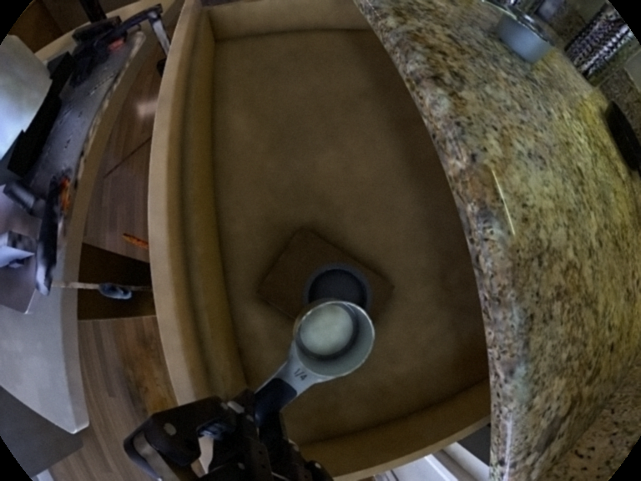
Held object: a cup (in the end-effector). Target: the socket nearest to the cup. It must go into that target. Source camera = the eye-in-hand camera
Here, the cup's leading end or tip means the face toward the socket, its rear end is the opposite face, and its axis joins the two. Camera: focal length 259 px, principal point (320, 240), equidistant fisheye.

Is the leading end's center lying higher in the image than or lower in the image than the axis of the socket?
lower

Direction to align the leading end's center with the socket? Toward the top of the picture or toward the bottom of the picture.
up

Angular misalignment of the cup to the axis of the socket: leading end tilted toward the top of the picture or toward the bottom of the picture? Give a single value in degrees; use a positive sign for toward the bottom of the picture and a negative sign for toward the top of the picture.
-11

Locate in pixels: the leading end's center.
(326, 330)

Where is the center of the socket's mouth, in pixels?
(338, 297)

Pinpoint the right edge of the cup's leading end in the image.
(358, 327)

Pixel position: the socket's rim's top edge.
(337, 267)

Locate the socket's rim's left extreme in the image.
(308, 297)

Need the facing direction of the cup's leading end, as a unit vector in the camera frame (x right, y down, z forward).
[-0.21, 0.01, 0.98]

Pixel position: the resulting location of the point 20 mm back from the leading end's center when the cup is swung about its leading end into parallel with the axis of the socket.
(330, 333)

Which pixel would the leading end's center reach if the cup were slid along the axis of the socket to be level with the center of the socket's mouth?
(321, 324)
